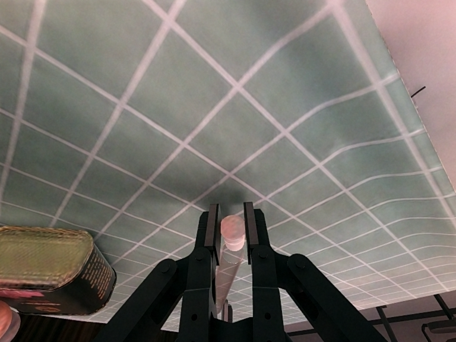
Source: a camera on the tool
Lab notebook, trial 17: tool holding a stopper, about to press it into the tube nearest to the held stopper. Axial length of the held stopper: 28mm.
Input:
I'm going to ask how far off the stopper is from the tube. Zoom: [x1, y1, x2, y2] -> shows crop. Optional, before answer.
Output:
[170, 190, 270, 290]
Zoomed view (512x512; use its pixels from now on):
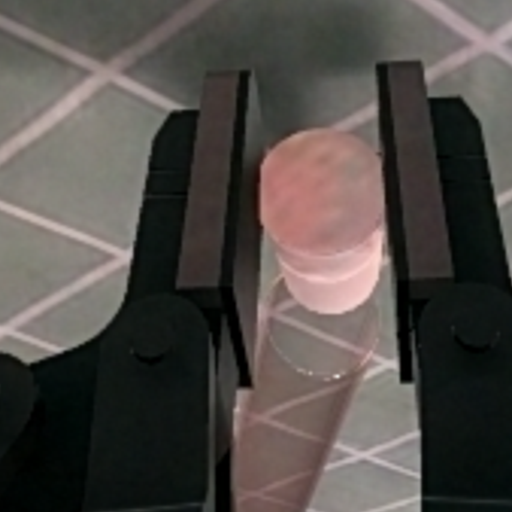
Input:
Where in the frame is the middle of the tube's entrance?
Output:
(321, 315)
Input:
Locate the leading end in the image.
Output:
(331, 267)
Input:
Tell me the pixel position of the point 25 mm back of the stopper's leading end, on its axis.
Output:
(322, 196)
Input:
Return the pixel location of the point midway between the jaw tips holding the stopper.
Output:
(318, 144)
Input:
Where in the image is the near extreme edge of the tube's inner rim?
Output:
(304, 369)
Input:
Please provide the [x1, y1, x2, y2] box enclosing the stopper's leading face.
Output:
[283, 221, 379, 316]
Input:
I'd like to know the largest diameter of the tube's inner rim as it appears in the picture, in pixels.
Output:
114 px
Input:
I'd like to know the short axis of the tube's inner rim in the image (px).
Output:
105 px
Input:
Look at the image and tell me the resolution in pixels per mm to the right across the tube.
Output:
6.2
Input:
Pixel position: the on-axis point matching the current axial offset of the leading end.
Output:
(324, 307)
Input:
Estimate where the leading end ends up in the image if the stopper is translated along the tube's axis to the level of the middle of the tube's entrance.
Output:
(328, 275)
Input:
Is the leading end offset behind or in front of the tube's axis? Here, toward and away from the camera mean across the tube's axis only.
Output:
Behind
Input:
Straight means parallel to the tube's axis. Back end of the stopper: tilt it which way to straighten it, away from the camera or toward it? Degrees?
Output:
Away from the camera, 7°
